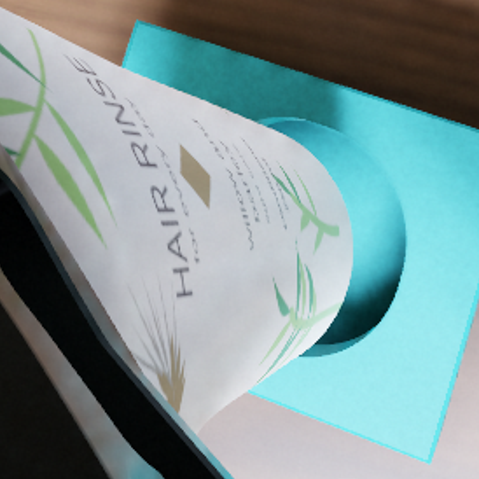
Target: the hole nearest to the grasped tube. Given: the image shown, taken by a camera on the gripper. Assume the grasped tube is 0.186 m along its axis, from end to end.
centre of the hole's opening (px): (292, 235)
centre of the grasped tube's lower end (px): (234, 245)
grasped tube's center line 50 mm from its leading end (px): (169, 240)
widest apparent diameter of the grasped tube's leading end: 249 px
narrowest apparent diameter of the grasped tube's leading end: 232 px
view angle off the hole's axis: 9.2 deg
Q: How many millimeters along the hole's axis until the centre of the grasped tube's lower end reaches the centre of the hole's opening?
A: Hard to tell when looking along the axis: probably 10 to 45 mm. A look from the side would help.
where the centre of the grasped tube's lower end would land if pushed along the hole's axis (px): (262, 237)
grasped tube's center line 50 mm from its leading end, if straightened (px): (179, 261)
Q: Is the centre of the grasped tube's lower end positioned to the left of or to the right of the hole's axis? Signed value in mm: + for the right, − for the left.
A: -6.9
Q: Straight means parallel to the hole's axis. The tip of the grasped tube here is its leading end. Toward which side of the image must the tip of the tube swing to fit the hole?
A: Left
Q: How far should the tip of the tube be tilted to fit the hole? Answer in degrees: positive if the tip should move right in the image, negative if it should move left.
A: -2.0°
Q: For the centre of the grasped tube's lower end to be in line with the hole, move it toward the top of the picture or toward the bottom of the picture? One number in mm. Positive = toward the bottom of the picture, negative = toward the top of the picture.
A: -0.7
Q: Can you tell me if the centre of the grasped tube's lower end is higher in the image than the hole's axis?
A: no
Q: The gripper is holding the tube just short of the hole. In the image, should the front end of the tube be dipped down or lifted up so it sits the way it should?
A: up
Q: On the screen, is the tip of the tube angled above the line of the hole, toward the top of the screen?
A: No
